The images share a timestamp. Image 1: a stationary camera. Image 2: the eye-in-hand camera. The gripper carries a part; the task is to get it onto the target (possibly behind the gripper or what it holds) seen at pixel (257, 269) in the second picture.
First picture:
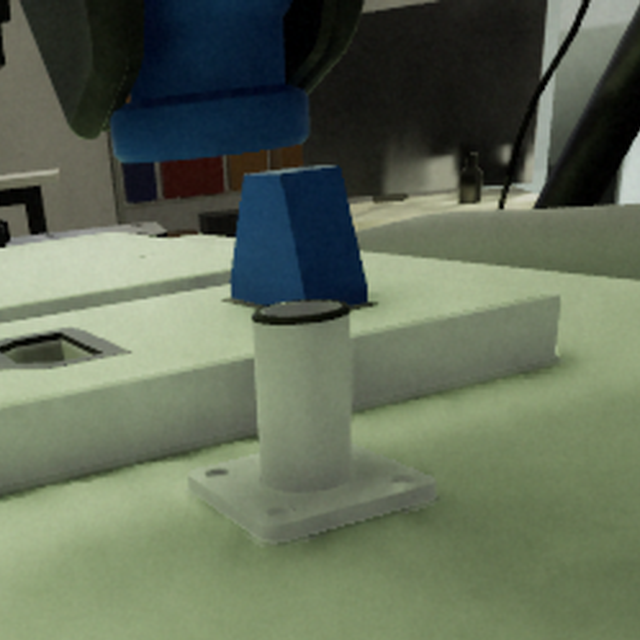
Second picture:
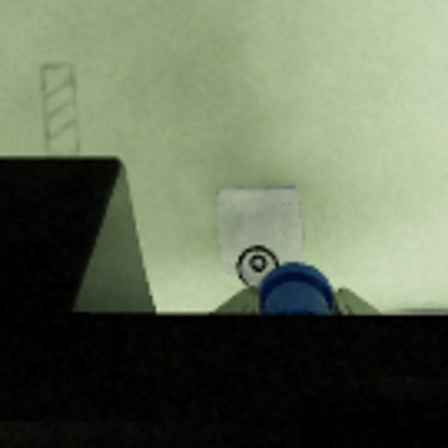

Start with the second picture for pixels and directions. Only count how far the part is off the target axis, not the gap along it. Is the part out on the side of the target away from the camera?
No

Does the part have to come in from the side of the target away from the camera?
No

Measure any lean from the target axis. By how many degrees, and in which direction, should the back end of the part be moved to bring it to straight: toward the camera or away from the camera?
1.7°, away from the camera

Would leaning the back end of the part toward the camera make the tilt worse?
Yes

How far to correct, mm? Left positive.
7.2 mm
